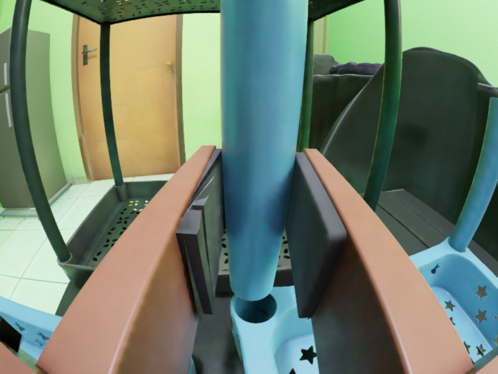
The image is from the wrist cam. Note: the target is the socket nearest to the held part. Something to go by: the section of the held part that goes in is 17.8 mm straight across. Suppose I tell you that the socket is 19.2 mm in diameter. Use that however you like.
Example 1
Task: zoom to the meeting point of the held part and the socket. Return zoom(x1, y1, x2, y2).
zoom(160, 150, 380, 370)
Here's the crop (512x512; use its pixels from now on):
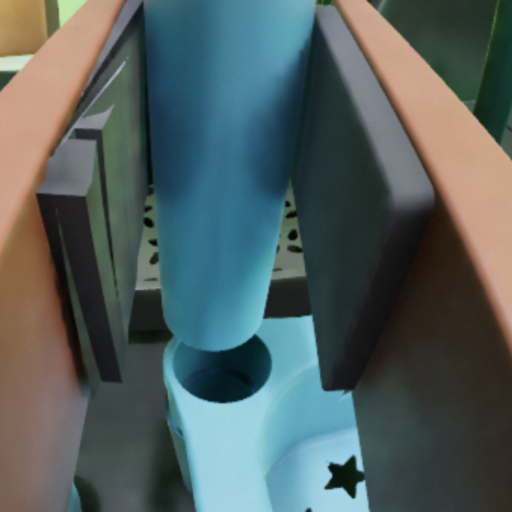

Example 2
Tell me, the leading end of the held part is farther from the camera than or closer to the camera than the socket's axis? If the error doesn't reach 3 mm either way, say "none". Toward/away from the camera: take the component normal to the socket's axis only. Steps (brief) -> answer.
Lower end at (212, 313), socket at (222, 360)
Gap along the axis ≈ 14.4 mm
Pushed straight in, it lands at (210, 357)
Its miss has a component of 2.8 px farther from the camera
Scale that way ≈ 4.06 px/mm
Offset = 2.8 / 4.06 = 0.7 mm
Answer: none

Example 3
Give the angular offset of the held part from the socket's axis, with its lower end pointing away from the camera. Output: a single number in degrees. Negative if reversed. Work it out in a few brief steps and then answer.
If it were straight, the held part would be seen about 39° from end-on
It's seen about 36° from end-on
Its tail end leans 39 - 36 = 3° closer to the camera, so its lower end points farther from the camera
Answer: 3

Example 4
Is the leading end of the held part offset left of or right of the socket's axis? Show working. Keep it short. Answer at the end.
Lower end at (212, 313), socket at (222, 360)
Gap along the axis ≈ 14.4 mm
Pushed straight in, it lands at (210, 357)
Its miss has a component of 11.8 px left
Scale that way ≈ 5.11 px/mm
Offset = 11.8 / 5.11 = 2.3 mm
Answer: Left
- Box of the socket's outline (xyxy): [172, 323, 271, 402]
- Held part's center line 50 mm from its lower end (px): (227, 53)
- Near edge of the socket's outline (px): (219, 402)
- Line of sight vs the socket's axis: 33°
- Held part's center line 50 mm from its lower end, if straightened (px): (225, 46)
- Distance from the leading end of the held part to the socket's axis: 2.4 mm
